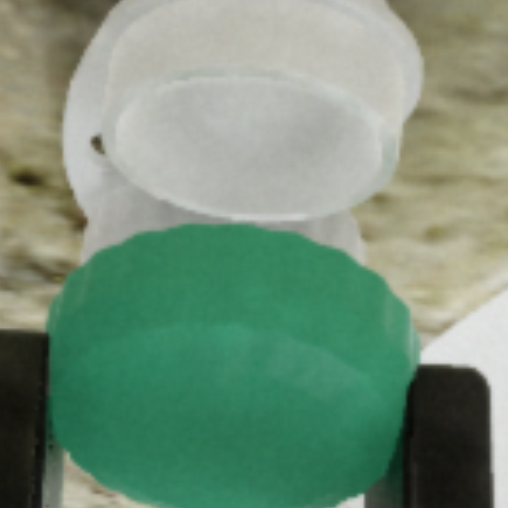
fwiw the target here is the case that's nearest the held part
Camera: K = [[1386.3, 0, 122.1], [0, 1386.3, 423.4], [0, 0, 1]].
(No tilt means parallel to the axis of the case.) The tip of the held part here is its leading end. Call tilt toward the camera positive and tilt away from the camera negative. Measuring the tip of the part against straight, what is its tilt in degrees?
-15°

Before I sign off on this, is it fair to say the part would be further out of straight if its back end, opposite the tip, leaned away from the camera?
No

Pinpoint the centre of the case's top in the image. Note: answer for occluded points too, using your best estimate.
[247, 152]

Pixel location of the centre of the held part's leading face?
[231, 347]

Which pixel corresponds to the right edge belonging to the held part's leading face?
[418, 367]

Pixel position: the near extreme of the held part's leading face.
[246, 220]

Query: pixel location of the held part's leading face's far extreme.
[218, 449]

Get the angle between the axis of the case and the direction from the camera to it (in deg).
60°

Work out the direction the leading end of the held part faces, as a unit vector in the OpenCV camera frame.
[0.13, -0.82, 0.56]

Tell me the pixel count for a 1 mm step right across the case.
11.1

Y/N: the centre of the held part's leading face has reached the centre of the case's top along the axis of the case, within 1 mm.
No

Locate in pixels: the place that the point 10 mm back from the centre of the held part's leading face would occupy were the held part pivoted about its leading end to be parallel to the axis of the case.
[217, 457]

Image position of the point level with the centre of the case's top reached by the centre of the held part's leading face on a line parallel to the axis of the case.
[254, 152]

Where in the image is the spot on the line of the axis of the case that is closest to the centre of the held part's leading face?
[223, 347]

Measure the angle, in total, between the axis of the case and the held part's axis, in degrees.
15°
